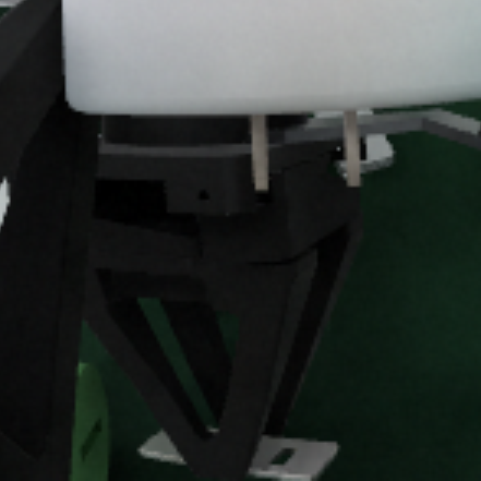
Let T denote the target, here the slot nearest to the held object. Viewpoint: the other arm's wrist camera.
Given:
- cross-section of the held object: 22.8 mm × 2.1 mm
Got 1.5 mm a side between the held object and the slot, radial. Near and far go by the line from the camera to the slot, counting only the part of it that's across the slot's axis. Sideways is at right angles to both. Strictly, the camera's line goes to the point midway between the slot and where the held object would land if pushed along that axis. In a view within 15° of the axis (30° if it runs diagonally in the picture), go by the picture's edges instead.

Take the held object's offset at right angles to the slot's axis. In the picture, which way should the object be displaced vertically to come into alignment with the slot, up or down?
Down

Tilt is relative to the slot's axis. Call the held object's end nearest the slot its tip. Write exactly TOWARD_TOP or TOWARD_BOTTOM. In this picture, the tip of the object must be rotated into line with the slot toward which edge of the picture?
TOWARD_BOTTOM

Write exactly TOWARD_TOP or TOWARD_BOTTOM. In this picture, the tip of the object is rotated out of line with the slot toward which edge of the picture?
TOWARD_TOP

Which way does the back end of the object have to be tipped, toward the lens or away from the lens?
Away from the lens
